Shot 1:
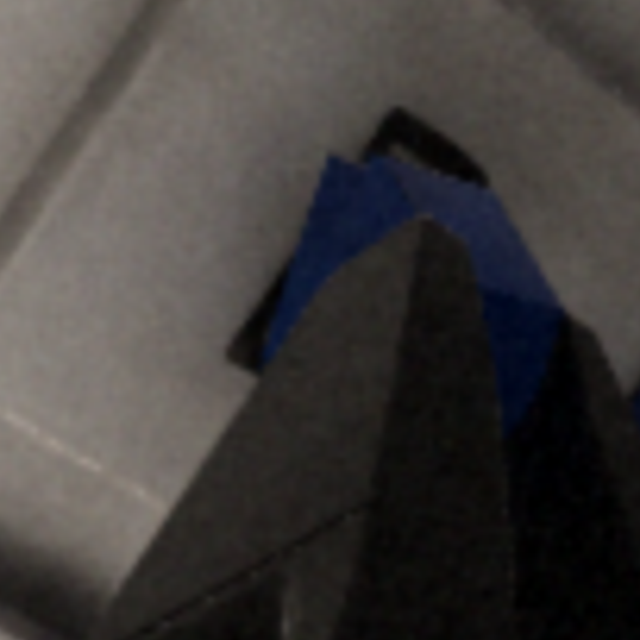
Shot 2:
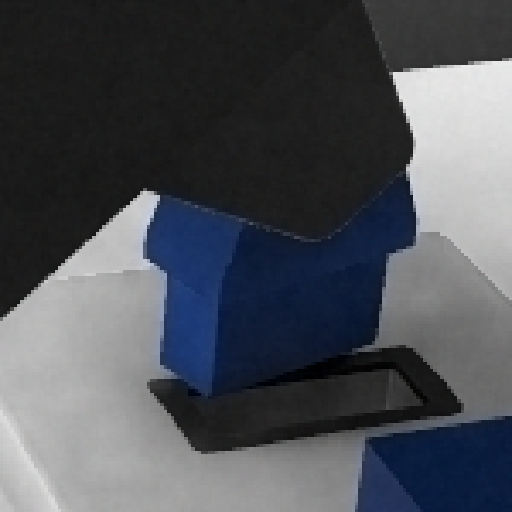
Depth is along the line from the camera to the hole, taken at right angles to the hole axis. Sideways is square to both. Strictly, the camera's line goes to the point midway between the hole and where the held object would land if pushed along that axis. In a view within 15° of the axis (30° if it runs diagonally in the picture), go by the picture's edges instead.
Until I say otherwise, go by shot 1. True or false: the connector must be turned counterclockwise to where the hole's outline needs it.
False
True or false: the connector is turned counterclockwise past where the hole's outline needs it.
True
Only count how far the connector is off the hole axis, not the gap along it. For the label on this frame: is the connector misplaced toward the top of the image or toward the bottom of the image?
Bottom
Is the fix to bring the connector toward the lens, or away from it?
Away from the lens, 4 mm.
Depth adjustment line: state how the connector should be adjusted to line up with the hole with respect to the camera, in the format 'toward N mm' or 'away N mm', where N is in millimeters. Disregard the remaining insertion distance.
away 4 mm
